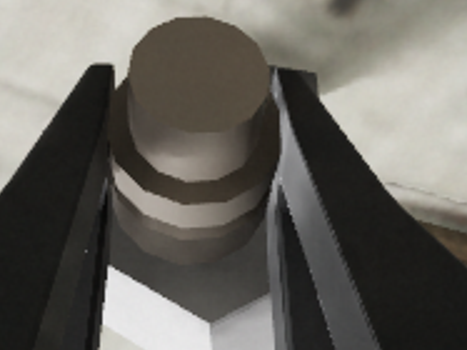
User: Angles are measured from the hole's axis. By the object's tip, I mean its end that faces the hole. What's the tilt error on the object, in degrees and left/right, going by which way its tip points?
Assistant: 5° left
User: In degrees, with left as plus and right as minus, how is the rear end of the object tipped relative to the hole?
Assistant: -5°
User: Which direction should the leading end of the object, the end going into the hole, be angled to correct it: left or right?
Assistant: right
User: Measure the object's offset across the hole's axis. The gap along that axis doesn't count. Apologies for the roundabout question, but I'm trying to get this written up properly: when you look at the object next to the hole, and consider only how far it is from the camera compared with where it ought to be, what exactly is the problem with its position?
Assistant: It's too close to the camera
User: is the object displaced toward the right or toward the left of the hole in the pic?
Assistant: toward the left
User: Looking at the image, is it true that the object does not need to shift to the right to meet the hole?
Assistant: No
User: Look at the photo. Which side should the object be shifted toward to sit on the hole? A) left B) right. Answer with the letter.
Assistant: B
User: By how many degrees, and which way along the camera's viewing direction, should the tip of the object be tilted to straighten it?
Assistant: 6° toward the camera
